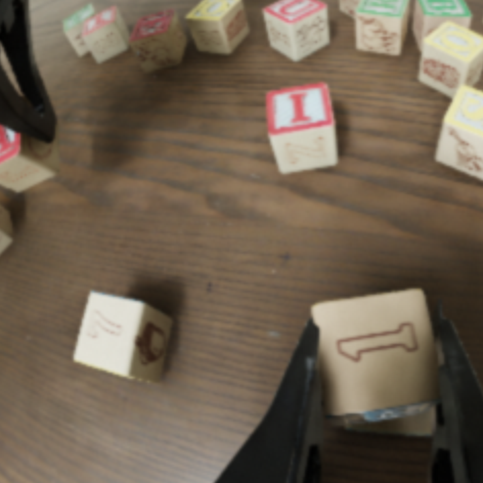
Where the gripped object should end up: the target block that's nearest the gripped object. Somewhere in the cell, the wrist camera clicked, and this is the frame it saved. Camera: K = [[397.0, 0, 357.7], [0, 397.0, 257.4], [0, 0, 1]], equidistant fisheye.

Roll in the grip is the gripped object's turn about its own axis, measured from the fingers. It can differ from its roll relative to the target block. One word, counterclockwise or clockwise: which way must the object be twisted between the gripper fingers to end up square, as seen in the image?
clockwise

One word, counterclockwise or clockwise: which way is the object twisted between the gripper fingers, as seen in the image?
counterclockwise

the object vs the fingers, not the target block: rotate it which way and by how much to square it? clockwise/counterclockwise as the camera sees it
clockwise, 10°

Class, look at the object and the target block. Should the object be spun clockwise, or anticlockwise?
clockwise

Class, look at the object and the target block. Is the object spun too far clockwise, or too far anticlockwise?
anticlockwise

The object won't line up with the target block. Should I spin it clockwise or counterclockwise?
Spin it 15° clockwise.

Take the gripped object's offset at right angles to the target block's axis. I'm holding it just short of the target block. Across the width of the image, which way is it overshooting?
To the left.

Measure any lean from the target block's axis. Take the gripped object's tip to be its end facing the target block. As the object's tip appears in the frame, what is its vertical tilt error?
Tip tilted down

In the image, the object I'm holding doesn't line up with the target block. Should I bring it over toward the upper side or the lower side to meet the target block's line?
lower

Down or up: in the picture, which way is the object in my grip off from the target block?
up

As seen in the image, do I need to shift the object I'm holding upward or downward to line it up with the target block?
downward
